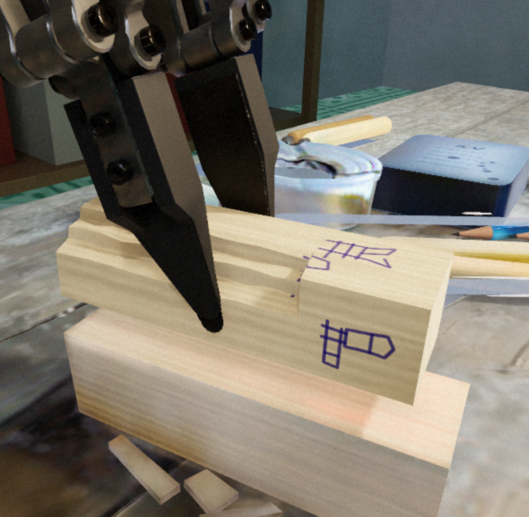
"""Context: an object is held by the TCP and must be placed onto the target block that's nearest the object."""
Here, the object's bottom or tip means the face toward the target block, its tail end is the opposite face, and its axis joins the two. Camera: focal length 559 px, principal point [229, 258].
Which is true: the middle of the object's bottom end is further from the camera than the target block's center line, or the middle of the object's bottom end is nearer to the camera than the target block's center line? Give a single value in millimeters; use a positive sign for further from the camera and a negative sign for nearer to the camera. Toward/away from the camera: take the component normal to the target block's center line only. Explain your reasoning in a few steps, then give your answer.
Bottom at [238, 314], target block at [252, 356]
Gap along the axis ≈ 10.2 mm
Pushed straight on, it lands at [237, 345]
Its miss has a component of 10.0 px further from the camera
Scale that way ≈ 2.12 px/mm
Offset = 10.0 / 2.12 = 4.7 mm
Final answer: +4.7

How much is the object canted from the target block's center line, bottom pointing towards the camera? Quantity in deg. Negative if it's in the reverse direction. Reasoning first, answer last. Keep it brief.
If it were straight, the object would be seen about 58° from end-on
It's seen about 58° from end-on
Its tail end leans 58 - 58 = 0°
Final answer: 0

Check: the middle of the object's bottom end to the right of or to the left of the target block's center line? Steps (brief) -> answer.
Bottom at [238, 314], target block at [252, 356]
Gap along the axis ≈ 10.2 mm
Pushed straight on, it lands at [237, 345]
Its miss has a component of 14.8 px to the left
Scale that way ≈ 3.59 px/mm
Offset = 14.8 / 3.59 = 4.1 mm
Final answer: Left

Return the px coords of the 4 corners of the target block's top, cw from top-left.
[61, 332], [129, 285], [471, 383], [451, 470]

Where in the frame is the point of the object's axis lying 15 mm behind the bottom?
[238, 265]

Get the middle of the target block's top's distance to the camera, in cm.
15.6 cm

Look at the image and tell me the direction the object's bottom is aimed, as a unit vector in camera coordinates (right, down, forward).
[-0.01, 0.90, 0.44]

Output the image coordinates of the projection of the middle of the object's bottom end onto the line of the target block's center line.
[253, 324]

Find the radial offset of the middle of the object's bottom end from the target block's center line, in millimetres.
6.3
